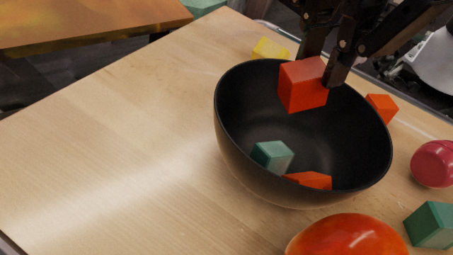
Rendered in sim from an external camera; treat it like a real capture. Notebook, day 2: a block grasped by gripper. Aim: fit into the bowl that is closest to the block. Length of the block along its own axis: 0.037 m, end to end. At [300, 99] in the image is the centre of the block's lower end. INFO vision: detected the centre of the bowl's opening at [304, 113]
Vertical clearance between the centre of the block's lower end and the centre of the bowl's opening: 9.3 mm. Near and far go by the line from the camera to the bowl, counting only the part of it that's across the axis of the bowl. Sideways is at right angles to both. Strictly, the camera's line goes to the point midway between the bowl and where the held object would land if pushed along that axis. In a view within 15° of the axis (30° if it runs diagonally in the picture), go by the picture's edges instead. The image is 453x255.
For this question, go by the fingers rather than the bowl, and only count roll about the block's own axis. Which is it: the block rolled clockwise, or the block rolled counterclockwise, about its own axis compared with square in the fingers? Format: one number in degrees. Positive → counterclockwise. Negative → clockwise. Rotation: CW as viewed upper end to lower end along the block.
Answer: -12
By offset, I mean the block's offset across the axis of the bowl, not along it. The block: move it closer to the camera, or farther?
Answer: Closer
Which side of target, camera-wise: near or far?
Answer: Far.
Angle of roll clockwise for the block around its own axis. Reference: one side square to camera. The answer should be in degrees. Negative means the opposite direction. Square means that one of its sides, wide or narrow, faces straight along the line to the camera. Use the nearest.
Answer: -30
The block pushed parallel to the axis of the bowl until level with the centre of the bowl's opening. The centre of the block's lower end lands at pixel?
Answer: [296, 107]
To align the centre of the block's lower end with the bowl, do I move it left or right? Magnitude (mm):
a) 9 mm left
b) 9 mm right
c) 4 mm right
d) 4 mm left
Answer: b
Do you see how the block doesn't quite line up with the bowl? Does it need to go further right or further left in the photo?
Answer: It needs to go further right.
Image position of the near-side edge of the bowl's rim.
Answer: [274, 173]
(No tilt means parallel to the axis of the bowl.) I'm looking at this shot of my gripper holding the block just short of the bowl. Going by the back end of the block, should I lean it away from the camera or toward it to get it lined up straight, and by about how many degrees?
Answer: Away from the camera, 11°
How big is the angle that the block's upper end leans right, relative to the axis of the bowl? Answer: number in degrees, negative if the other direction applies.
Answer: -12
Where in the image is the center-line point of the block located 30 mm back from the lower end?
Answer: [304, 74]
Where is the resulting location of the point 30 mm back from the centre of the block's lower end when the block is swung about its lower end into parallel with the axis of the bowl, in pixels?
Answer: [314, 73]
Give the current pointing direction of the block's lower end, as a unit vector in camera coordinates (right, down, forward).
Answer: [0.05, 0.64, 0.76]
